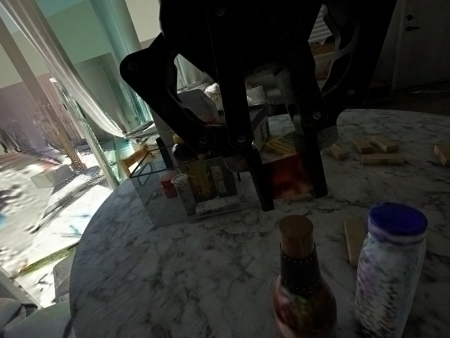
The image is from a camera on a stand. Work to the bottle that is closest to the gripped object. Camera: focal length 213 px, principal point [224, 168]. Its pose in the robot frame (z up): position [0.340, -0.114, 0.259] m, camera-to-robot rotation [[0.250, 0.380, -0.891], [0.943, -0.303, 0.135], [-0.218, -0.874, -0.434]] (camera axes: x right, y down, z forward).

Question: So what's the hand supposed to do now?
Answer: Swing the gripped object's back end 11 degrees to the right and 23 degrees nearer to the camera, pivoting on its bottom. Then slide it straight on.
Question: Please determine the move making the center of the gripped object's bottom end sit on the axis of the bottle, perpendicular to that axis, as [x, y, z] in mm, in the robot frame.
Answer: [0.1, 0.5, 0.0]
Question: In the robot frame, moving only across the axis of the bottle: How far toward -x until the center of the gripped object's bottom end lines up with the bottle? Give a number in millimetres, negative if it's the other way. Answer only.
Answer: -0.1
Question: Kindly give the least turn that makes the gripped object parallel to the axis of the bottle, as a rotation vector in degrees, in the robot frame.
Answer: [0, 25, 0]
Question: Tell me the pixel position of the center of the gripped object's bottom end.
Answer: [291, 191]
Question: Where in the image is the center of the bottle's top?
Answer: [295, 225]
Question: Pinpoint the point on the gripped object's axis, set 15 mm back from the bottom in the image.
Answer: [283, 167]
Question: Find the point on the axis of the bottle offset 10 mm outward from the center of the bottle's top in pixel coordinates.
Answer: [294, 213]
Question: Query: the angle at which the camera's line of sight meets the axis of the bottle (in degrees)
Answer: 47
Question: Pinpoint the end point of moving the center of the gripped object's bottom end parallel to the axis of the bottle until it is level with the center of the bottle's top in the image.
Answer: [294, 225]
